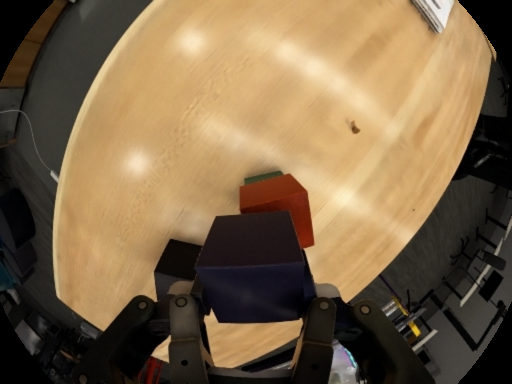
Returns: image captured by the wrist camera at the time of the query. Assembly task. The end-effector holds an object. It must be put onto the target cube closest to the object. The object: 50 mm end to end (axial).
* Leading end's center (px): [255, 243]
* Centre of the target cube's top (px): [280, 229]
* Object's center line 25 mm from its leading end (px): [254, 267]
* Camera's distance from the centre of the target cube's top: 14.5 cm
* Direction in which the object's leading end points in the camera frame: [0.02, -0.36, 0.93]
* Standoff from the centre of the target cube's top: 8.6 mm
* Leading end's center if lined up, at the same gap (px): [283, 235]
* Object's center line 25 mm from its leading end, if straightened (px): [259, 267]
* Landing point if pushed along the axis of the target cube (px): [254, 237]
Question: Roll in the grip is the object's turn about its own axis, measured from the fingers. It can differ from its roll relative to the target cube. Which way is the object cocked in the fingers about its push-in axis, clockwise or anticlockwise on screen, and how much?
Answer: anticlockwise, 5.6°
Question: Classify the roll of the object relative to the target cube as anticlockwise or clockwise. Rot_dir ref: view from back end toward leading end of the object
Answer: Clockwise
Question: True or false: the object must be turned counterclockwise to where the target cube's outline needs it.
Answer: True
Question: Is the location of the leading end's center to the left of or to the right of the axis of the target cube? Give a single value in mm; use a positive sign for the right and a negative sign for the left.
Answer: -20.2
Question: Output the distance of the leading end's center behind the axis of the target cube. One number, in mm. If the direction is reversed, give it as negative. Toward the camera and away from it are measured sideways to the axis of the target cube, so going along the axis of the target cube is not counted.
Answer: 0.6
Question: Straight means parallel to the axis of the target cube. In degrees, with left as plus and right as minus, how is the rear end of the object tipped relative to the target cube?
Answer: +6.3°
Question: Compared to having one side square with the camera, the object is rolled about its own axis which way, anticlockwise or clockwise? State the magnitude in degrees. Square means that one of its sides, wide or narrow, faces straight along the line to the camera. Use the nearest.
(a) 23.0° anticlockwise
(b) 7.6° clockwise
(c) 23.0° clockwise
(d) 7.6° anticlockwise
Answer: d
